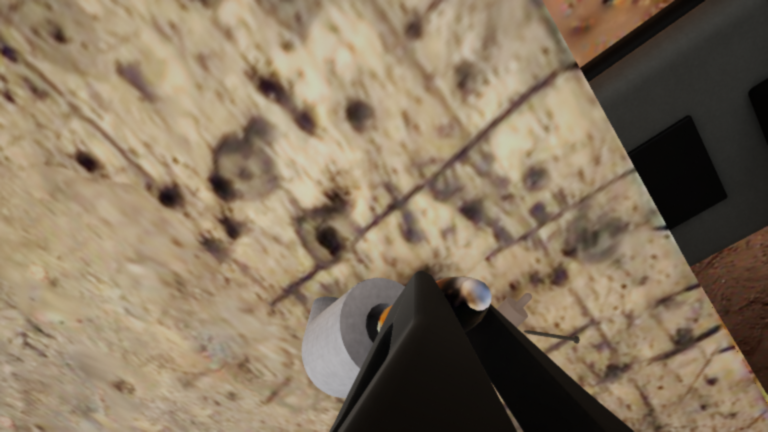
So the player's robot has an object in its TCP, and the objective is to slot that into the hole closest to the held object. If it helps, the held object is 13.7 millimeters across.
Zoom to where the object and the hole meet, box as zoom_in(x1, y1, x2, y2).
zoom_in(310, 212, 530, 432)
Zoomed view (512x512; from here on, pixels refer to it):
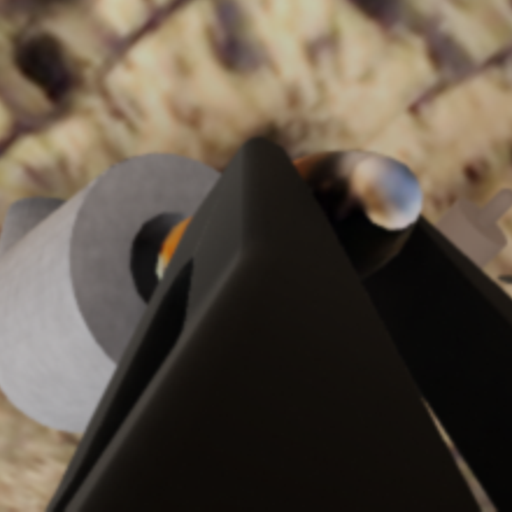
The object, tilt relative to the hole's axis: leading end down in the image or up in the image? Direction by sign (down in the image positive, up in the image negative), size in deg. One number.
-2
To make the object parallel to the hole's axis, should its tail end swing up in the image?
Yes
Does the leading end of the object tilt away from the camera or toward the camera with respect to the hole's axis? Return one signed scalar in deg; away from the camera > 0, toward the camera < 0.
13
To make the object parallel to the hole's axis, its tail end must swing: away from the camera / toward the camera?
Away
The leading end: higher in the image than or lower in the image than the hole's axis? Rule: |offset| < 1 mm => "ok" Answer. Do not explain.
Lower
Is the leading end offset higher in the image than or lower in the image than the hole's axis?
Lower
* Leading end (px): (205, 268)
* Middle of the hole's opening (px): (180, 266)
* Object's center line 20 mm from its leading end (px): (266, 246)
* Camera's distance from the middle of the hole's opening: 12.7 cm
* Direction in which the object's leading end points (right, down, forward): [-0.30, 0.37, 0.88]
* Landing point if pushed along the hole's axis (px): (185, 279)
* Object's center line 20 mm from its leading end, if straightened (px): (294, 222)
